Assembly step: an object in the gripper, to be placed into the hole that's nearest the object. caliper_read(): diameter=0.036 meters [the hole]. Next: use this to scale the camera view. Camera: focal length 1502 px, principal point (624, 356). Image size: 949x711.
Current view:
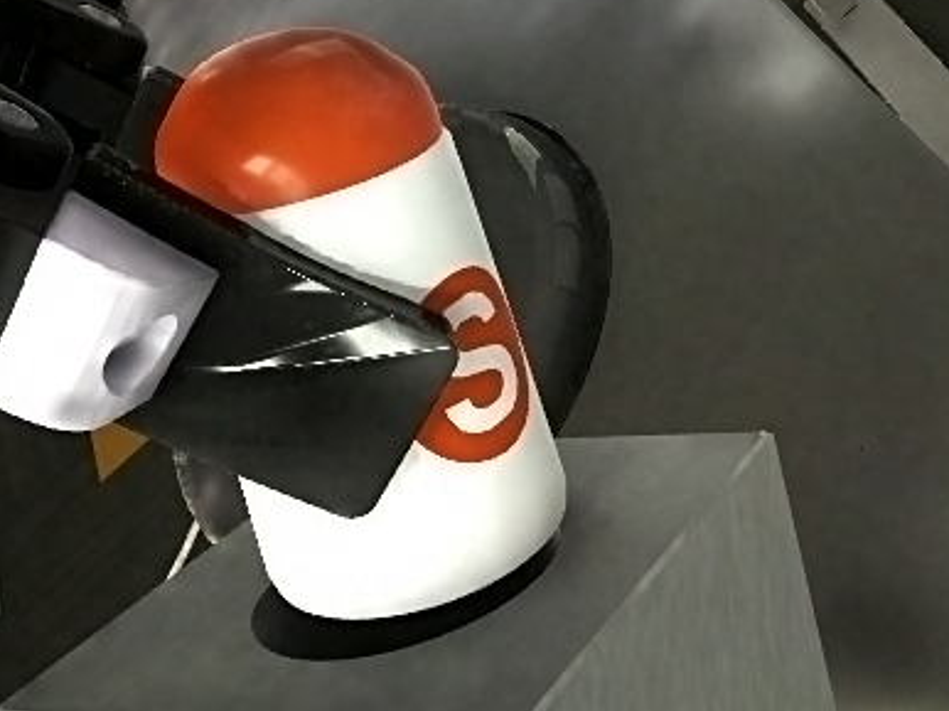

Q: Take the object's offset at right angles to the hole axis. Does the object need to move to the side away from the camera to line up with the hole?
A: No
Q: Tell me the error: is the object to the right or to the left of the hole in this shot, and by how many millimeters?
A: To the right, 3.0 millimeters
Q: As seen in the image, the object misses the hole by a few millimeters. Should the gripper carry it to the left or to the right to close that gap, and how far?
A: To the left, 3.0 mm
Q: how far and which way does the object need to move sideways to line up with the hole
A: 3.0 mm left
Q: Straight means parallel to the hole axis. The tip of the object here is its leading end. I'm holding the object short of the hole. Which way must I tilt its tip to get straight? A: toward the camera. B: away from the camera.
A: A
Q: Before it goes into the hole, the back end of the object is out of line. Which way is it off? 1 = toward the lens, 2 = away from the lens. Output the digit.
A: 1
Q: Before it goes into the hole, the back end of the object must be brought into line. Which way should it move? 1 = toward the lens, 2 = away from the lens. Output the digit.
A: 2
